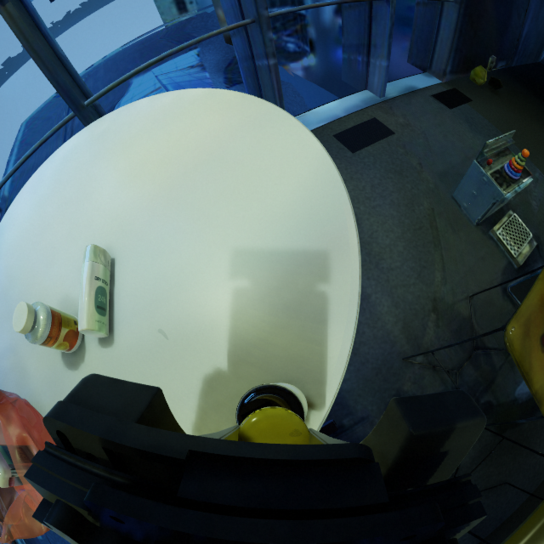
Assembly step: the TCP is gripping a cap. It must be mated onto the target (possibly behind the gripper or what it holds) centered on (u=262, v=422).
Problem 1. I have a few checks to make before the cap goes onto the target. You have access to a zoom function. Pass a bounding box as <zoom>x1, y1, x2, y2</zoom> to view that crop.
<zoom>210, 380, 340, 510</zoom>
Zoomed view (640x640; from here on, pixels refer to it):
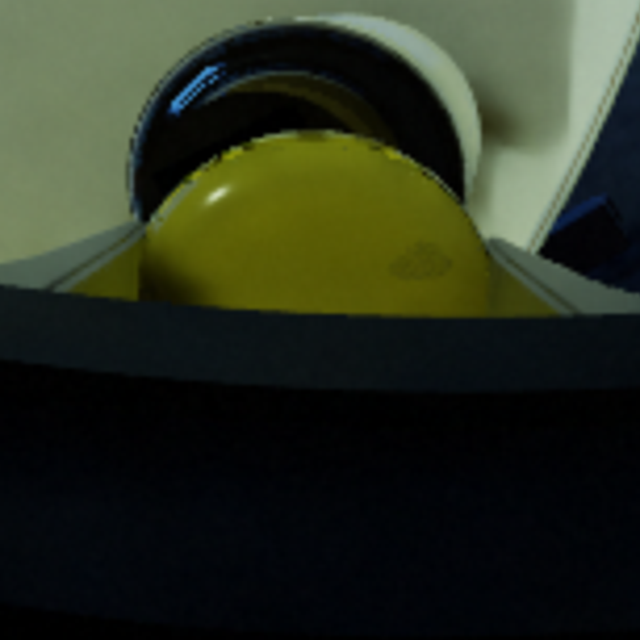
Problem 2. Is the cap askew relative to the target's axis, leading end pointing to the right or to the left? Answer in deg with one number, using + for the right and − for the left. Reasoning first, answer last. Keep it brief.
Leading end at (312, 290)
10 mm back along its center line: (312, 307)
If it were straight, that would be at (299, 308)
The difference has a component of 12.3 px to the right
At about 9.02 px/mm, that's 12.3 / 9.02 = 1.4 mm
Its rear end leans asin(1.4 / 10) = 8° that way, so its leading end points to the left
=> -8
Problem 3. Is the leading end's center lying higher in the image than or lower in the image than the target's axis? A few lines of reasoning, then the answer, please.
Leading end at (312, 290), target at (260, 208)
Gap along the axis ≈ 11.0 mm
Pushed straight on, it lands at (325, 273)
Its miss has a component of 62.3 px toward the bottom of the picture
Scale that way ≈ 7.46 px/mm
Offset = 62.3 / 7.46 = 8.4 mm
=> Lower
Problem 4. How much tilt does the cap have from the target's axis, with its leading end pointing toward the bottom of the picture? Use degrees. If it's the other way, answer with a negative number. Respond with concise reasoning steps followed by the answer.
Leading end at (312, 290)
10 mm back along its center line: (312, 307)
If it were straight, that would be at (299, 308)
The difference has a component of 0.7 px toward the top of the picture
At about 8.33 px/mm, that's 0.7 / 8.33 = 0.1 mm
Its rear end leans asin(0.1 / 10) = 1° that way, so its leading end points toward the bottom of the picture
=> 1
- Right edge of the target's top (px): (386, 211)
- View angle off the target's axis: 14 degrees
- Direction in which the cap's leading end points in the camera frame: [0.01, 0.40, 0.92]
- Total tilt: 8 degrees
